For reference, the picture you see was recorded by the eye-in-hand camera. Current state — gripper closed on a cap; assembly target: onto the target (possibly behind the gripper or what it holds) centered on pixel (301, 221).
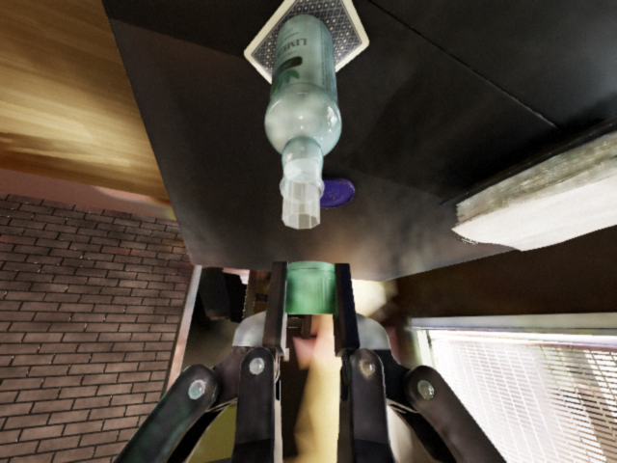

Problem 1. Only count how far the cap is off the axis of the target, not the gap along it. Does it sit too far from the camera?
Yes.

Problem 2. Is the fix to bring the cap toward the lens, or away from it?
Toward the lens, 7 mm.

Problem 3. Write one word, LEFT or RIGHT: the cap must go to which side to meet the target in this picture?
LEFT

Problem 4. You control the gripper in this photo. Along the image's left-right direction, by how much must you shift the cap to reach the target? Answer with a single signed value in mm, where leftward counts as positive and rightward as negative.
+5 mm

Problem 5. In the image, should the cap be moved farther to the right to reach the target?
No
